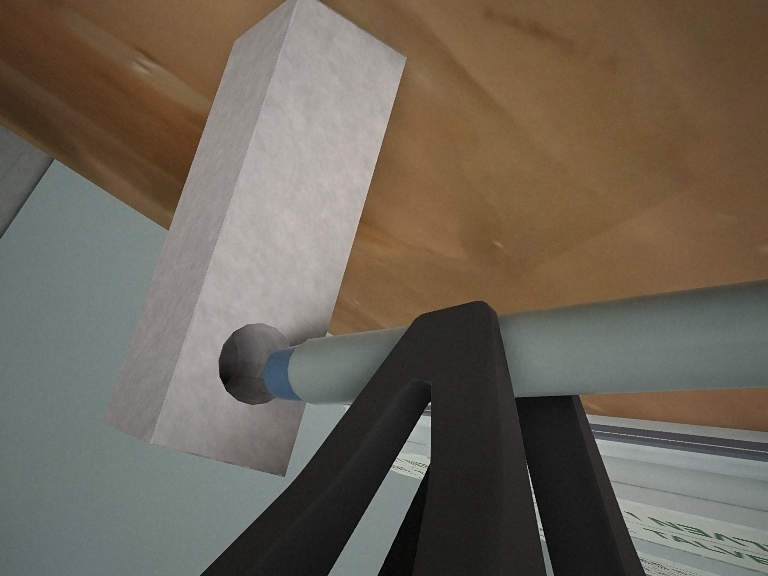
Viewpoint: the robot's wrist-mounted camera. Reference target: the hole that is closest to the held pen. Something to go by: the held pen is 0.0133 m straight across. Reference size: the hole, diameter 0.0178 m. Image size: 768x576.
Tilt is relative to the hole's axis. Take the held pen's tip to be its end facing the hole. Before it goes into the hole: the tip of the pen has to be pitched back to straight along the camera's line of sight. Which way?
Away from the lens

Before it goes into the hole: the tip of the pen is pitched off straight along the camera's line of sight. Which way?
Toward the lens

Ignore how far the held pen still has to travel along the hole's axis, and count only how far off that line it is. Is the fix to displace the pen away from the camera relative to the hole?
No

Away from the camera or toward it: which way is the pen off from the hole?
away

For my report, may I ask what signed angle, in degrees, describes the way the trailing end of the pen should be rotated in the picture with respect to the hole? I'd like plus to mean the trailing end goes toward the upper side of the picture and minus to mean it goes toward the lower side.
-7°

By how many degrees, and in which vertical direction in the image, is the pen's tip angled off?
7° down

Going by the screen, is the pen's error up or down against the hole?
The error is down on the screen.
